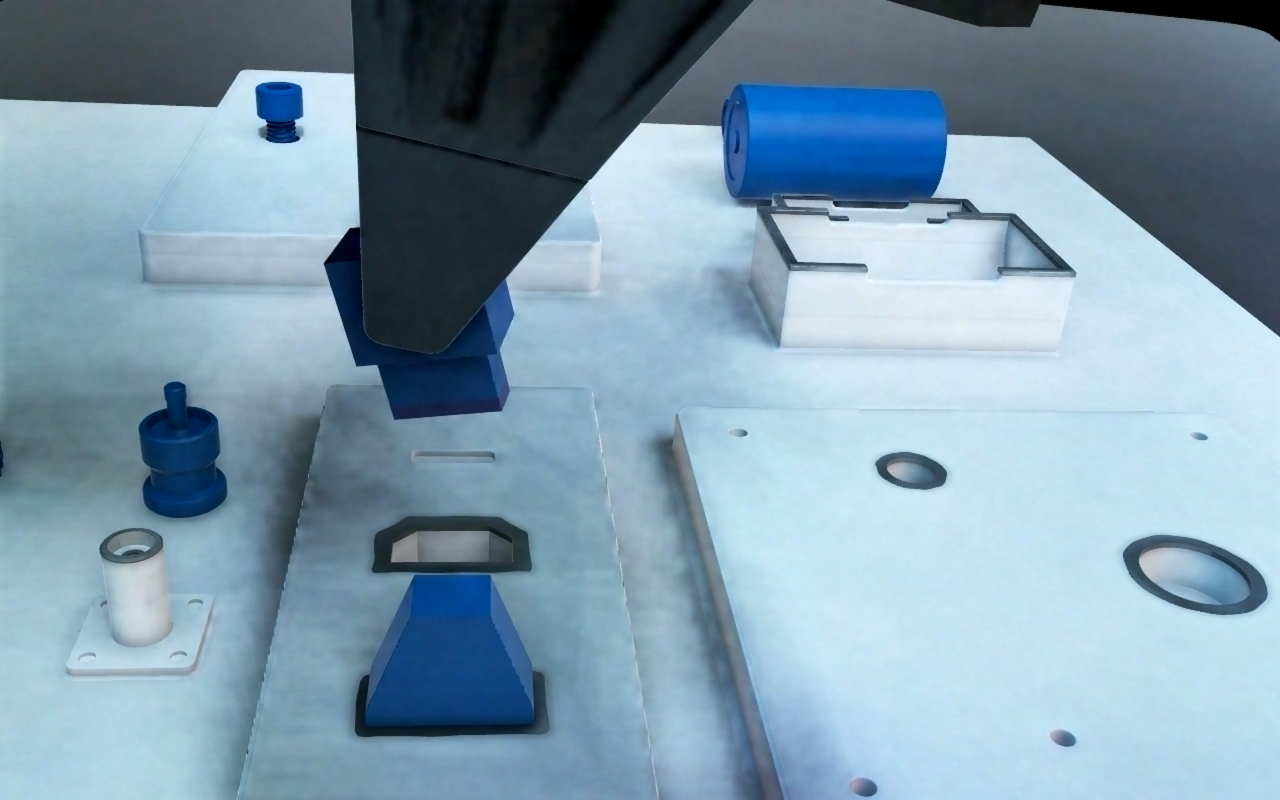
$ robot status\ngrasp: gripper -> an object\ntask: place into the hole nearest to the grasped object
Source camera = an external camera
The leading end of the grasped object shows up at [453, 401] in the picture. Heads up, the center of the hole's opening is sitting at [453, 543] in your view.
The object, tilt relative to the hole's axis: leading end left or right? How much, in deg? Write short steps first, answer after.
Leading end at [453, 401]
10 mm back along its center line: [437, 343]
If it were straight, that would be at [454, 340]
The difference has a component of 16.7 px left
At about 6.99 px/mm, that's 16.7 / 6.99 = 2.4 mm
Its back end leans asin(2.4 / 10) = 14° that way, so its leading end points right
=> right, 14 degrees

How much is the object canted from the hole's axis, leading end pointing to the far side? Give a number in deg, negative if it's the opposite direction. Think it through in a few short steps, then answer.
Leading end at [453, 401]
10 mm back along its center line: [437, 343]
If it were straight, that would be at [454, 340]
The difference has a component of 0.8 px to the near side
At about 2.95 px/mm, that's 0.8 / 2.95 = 0.3 mm
Its back end leans asin(0.3 / 10) = 2° that way, so its leading end points to the far side
=> 2

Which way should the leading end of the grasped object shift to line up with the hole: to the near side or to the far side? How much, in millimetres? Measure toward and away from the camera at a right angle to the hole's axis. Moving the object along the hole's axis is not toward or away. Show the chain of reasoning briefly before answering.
Leading end at [453, 401], hole at [453, 543]
Gap along the axis ≈ 23.8 mm
Pushed straight in, it lands at [453, 536]
Its miss has a component of 7.5 px to the far side
Scale that way ≈ 3.58 px/mm
Offset = 7.5 / 3.58 = 2.1 mm
=> near side, 2.1 mm
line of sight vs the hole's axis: 56 degrees
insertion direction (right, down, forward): [-0.07, 0.89, 0.46]
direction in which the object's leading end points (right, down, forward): [0.17, 0.85, 0.50]
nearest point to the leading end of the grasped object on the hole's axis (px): [453, 408]
